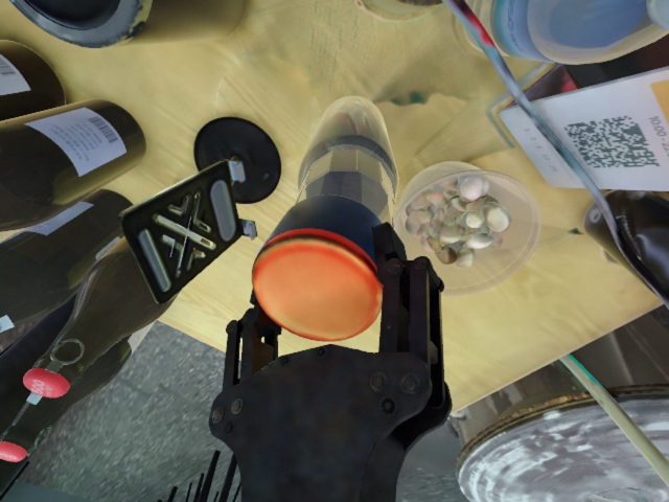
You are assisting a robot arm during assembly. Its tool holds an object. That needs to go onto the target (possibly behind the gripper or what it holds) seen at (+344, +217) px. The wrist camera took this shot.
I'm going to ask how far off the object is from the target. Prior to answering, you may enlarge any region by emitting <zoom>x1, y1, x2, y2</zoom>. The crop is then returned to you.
<zoom>240, 100, 490, 350</zoom>
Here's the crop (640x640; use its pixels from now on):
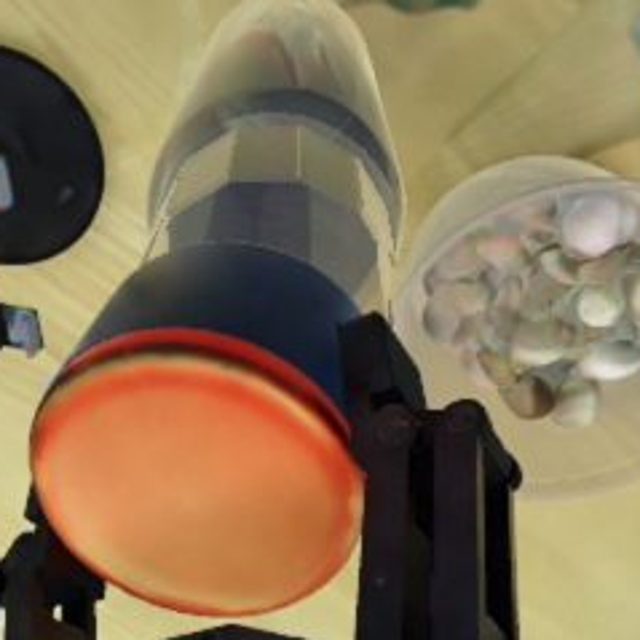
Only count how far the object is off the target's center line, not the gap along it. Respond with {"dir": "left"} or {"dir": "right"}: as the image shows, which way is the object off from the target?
{"dir": "left"}
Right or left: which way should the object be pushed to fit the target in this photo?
It should be pushed to the right.
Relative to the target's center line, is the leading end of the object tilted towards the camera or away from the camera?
away
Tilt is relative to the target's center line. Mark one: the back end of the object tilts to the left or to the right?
left
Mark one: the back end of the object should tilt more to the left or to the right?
right
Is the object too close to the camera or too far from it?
Too far
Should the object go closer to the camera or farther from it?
Closer
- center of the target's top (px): (267, 298)
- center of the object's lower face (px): (237, 378)
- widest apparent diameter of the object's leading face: 295 px
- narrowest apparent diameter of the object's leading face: 247 px
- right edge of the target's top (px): (397, 312)
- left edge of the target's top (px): (137, 284)
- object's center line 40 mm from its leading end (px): (189, 494)
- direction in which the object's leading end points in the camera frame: [0.20, -0.51, 0.84]
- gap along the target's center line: 11 mm
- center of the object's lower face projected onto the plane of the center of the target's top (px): (241, 350)
